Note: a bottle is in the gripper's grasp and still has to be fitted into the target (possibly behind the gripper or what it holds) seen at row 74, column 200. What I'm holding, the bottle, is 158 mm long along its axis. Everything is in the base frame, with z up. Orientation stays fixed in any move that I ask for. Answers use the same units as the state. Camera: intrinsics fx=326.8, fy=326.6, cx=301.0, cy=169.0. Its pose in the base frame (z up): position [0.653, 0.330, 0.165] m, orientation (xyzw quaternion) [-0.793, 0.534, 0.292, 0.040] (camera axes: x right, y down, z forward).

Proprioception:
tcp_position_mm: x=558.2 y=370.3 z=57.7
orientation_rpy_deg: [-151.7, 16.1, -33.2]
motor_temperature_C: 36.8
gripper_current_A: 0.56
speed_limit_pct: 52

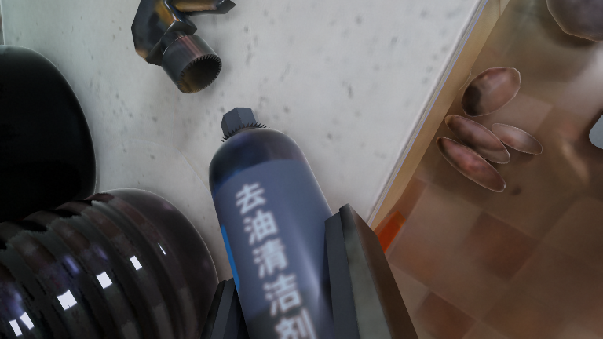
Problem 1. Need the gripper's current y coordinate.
370.3 mm

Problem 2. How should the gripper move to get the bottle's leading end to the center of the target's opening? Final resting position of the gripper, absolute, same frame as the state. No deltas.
x=573.1 y=403.3 z=57.7

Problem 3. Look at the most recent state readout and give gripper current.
0.56 A
